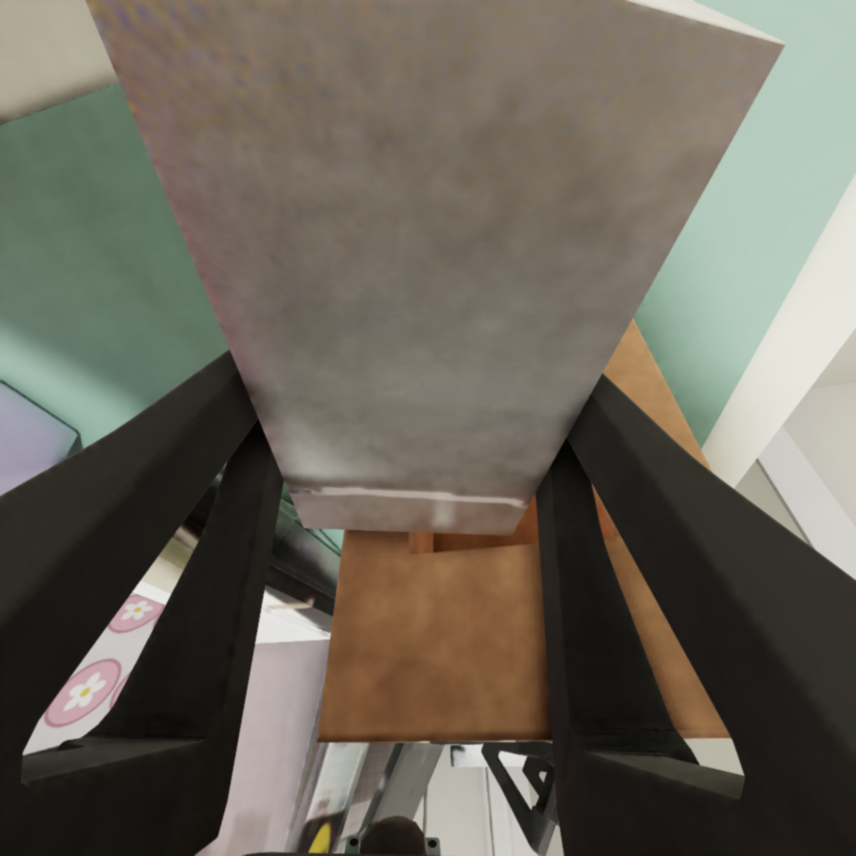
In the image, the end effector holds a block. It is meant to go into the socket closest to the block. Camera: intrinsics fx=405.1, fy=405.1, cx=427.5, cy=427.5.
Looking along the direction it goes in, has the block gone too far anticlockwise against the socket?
No

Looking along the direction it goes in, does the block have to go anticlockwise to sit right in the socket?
Yes

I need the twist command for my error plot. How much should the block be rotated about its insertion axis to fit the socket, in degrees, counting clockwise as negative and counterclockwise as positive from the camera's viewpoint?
1.9°

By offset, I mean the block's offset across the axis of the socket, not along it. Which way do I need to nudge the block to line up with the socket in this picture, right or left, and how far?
Right, 22 mm

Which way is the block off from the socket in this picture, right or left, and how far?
Left, 22 mm

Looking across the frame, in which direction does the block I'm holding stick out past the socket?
To the left.

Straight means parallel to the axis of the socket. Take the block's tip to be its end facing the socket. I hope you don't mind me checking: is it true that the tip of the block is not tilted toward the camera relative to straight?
Yes

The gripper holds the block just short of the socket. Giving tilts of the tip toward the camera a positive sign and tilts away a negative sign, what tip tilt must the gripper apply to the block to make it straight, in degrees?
+4.1°

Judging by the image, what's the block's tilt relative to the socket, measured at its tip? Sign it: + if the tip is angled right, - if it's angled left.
-13.8°

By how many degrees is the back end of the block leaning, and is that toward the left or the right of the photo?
13.8°, toward the right.

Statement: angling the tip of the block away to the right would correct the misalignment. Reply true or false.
true

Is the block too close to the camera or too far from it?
Too far

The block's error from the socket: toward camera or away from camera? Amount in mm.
Away from camera, 6 mm.

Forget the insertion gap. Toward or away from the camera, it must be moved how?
Toward the camera
